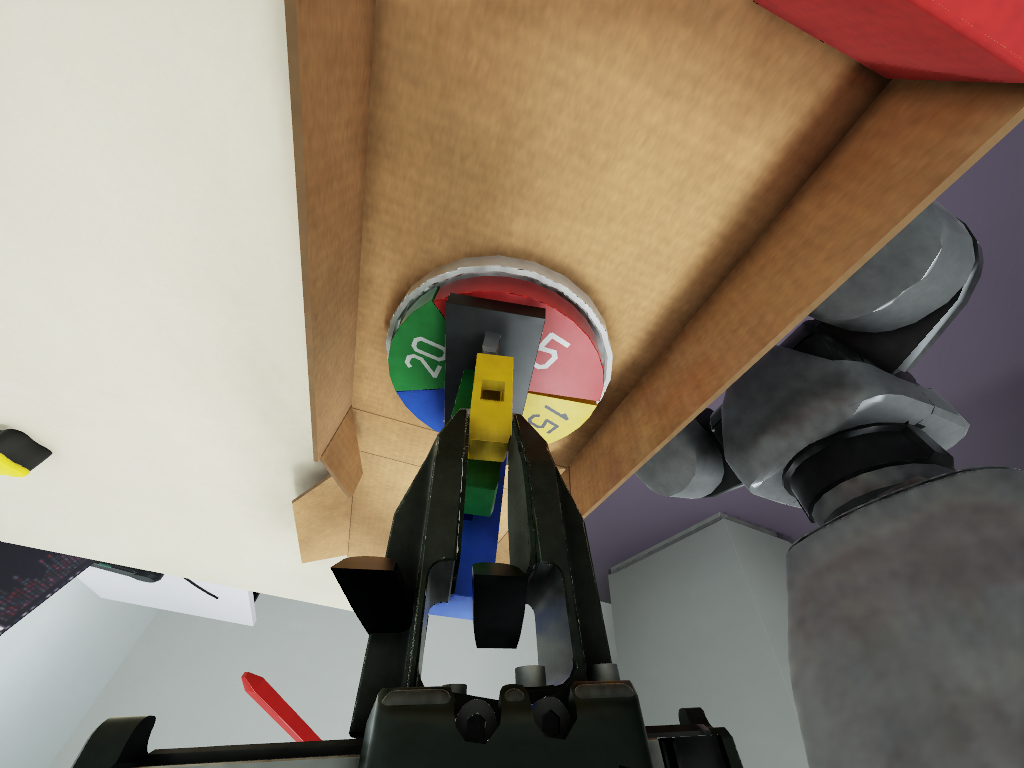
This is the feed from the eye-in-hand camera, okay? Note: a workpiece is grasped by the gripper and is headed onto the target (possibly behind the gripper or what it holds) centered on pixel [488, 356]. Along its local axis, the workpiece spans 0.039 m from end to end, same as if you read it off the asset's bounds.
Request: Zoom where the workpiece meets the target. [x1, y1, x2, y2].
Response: [410, 330, 530, 450]
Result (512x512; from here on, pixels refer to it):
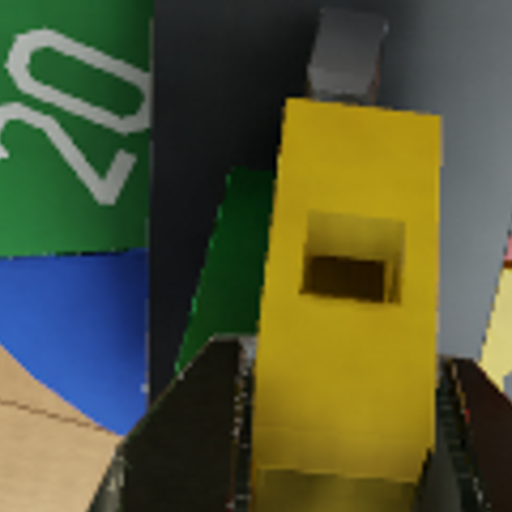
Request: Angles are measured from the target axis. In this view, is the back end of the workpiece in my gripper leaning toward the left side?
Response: No
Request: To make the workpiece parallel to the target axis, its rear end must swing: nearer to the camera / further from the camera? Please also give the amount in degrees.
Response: nearer, 3.9 degrees
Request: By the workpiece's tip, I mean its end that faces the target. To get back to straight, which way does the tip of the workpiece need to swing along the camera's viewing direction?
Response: Away from the camera
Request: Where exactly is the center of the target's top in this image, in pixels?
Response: [336, 113]
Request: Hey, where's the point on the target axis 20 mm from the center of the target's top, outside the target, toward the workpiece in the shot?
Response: [306, 262]
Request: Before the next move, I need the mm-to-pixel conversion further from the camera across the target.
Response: 8.3
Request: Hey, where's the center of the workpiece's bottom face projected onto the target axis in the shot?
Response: [333, 130]
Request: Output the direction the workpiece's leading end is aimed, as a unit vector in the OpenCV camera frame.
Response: [0.02, -0.74, 0.68]
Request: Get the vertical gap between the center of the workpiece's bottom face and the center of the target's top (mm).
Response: 2.5 mm
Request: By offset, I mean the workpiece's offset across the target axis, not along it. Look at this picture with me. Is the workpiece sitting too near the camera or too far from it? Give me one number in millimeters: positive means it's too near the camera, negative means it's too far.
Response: -2.9 mm
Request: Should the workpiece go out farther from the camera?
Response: No
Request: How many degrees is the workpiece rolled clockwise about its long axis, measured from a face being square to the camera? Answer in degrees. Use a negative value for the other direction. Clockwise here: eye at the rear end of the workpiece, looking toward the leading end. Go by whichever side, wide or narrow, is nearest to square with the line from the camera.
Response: +3.2
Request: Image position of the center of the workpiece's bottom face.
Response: [356, 159]
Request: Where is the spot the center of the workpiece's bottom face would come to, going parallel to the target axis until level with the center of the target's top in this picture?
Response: [359, 141]
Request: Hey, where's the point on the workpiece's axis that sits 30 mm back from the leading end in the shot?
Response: [337, 423]
